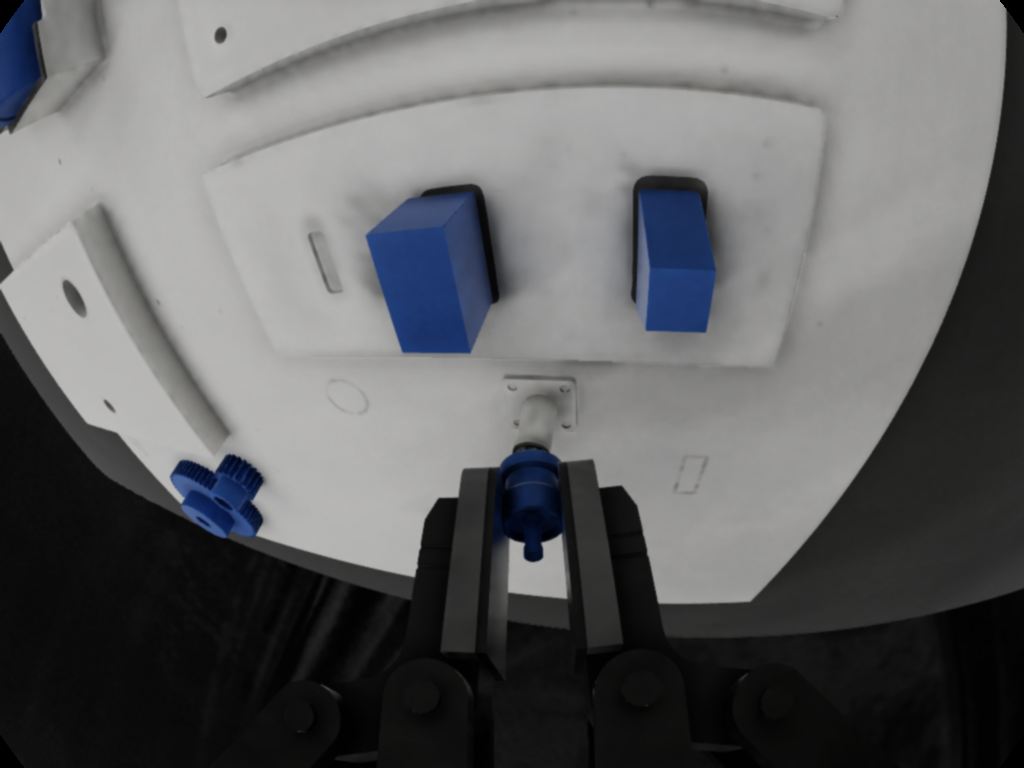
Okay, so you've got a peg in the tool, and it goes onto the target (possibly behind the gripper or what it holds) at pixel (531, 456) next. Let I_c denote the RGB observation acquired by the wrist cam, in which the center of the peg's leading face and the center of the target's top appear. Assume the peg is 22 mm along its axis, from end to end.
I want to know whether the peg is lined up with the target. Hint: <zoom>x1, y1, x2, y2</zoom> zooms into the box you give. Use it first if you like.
<zoom>440, 410, 610, 580</zoom>
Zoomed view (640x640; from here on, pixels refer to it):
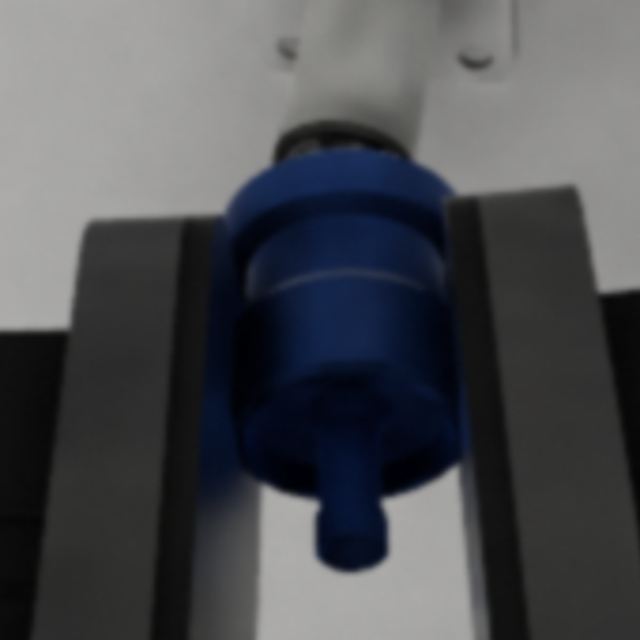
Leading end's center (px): [344, 227]
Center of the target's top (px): [342, 174]
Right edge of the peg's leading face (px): [465, 235]
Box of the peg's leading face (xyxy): [220, 142, 466, 304]
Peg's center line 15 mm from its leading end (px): [349, 441]
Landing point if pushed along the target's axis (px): [350, 192]

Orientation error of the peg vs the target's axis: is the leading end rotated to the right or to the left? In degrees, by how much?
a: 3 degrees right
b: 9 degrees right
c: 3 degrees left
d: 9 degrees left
d

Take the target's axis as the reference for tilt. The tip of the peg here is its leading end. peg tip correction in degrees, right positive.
9

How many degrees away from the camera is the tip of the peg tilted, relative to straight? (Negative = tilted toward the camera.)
7°

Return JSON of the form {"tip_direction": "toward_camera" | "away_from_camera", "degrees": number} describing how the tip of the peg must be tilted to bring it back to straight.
{"tip_direction": "toward_camera", "degrees": 7}

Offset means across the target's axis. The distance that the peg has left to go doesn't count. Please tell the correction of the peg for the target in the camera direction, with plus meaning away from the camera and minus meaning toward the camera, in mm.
-1.6 mm

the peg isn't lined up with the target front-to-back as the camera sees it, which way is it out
back, away from the camera
